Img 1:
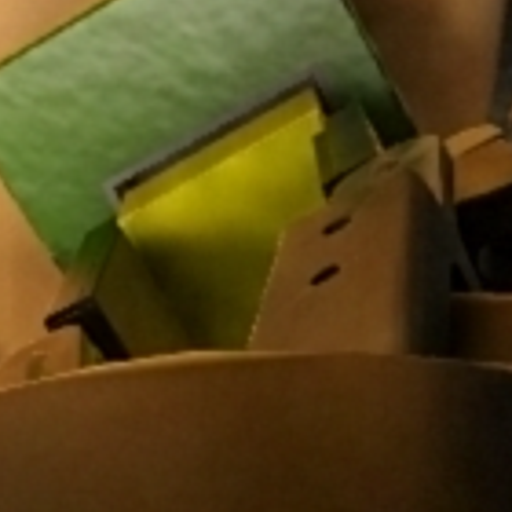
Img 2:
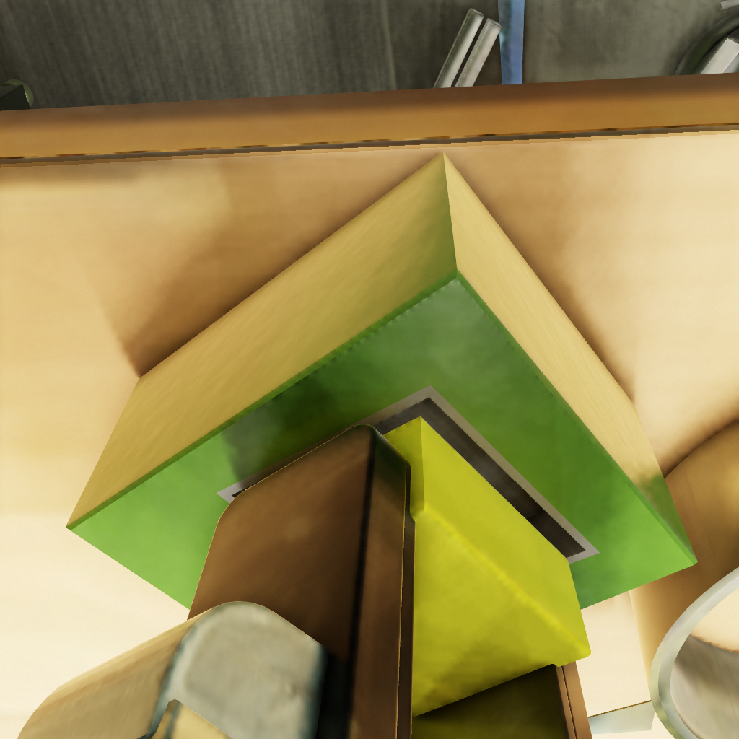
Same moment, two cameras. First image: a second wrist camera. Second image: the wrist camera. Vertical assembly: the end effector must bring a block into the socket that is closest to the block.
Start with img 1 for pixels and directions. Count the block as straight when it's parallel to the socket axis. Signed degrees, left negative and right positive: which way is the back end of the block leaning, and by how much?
+2°
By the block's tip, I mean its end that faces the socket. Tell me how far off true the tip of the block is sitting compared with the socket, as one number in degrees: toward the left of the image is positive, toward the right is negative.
2°
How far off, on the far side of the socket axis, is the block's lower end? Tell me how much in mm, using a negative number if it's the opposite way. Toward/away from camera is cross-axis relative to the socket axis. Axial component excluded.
-0.6
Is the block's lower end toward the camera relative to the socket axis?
yes
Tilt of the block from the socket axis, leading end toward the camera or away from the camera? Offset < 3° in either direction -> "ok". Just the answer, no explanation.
ok
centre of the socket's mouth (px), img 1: (258, 224)
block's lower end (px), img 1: (259, 222)
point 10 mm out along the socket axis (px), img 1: (256, 245)
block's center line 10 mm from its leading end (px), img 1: (260, 245)
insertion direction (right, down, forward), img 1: [0.01, -0.32, 0.95]
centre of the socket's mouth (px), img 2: (411, 523)
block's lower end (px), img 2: (407, 530)
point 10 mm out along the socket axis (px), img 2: (412, 590)
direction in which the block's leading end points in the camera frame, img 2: [0.03, -0.56, 0.83]
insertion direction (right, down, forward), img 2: [0.04, -0.59, 0.80]
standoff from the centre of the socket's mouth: 1.2 mm
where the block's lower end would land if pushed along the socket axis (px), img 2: (407, 523)
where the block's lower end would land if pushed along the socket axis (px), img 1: (259, 220)
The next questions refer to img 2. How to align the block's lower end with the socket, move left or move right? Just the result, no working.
right
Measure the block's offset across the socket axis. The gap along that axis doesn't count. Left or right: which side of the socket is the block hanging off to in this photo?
left
